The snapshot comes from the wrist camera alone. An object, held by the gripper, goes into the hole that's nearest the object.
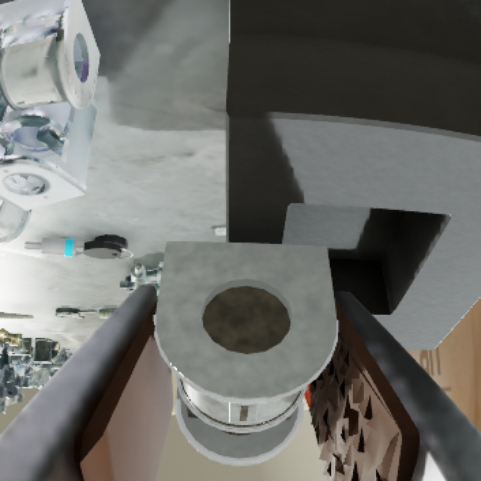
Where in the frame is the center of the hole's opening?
[351, 269]
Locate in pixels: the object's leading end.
[243, 304]
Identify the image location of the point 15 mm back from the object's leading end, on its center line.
[242, 368]
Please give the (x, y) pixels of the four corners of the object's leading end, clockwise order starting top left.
[166, 241], [326, 246], [298, 350], [181, 346]
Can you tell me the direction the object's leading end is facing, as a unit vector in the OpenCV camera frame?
[0.01, -0.84, 0.54]
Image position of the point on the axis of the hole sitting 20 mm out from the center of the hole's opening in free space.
[362, 351]
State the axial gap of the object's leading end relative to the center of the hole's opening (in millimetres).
9.5
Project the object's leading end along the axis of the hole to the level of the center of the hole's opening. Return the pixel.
[243, 266]
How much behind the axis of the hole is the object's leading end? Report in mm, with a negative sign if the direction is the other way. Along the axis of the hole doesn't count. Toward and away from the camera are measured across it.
-3.9
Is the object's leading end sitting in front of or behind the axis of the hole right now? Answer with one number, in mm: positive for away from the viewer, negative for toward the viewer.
-3.9
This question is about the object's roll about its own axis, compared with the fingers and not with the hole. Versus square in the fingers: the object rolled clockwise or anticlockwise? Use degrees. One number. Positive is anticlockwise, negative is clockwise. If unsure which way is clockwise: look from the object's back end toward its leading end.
0
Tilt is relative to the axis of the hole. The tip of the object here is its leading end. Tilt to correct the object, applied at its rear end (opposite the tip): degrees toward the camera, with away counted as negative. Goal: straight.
-5°
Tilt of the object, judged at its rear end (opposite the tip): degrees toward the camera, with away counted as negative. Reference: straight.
5°
